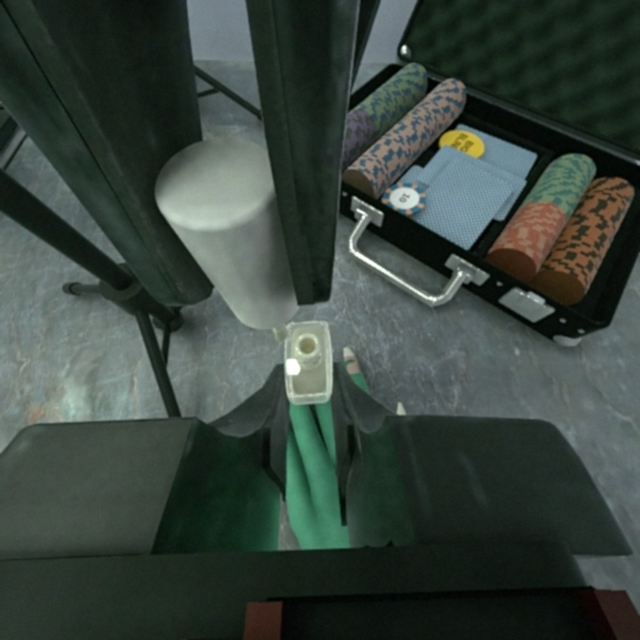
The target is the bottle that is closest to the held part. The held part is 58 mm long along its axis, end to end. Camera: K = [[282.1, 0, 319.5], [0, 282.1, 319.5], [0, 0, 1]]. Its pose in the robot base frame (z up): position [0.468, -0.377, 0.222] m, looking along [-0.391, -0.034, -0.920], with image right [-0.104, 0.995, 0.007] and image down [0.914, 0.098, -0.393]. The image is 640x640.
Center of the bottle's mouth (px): (307,345)
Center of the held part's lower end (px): (283,338)
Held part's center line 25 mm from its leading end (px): (268,301)
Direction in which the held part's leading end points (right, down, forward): [0.02, 0.39, 0.92]
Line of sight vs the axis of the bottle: 18.0 degrees
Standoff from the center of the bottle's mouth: 26.8 mm
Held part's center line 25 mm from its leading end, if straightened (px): (271,301)
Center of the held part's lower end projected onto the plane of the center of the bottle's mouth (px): (291,360)
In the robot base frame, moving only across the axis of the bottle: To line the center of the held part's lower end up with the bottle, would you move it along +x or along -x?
-x
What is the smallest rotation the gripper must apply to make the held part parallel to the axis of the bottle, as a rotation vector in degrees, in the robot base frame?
[-2, 0, 0]
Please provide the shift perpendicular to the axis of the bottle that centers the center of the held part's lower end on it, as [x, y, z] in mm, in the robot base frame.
[-6.9, 5.8, 0.0]
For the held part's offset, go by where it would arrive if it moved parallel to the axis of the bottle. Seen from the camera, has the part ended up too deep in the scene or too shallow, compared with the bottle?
Too shallow
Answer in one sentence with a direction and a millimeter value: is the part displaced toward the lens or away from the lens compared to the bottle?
It is displaced 4.6 mm toward the lens.
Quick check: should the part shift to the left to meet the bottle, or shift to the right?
It should shift to the right.
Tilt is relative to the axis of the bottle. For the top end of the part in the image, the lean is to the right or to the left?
left
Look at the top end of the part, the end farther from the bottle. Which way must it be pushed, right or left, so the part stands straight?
Right
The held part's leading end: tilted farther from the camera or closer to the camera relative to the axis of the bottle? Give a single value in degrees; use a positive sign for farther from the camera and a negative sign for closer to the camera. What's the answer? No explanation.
-0.4
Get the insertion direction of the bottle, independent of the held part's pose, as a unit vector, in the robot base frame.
[0.00, 0.00, -1.00]
